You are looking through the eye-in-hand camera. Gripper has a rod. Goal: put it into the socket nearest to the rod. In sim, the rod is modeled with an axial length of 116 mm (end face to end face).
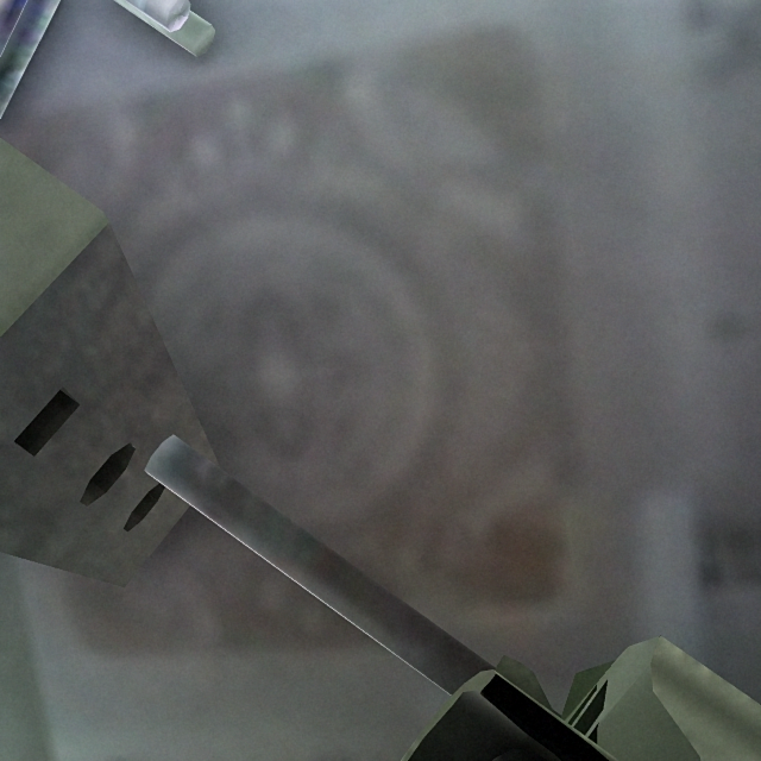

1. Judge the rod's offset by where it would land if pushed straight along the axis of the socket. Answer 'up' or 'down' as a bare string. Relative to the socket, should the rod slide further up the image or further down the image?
down
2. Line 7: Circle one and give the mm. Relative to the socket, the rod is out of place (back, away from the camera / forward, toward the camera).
Forward, toward the camera, 3 mm
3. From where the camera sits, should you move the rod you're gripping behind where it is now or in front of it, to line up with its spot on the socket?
Behind
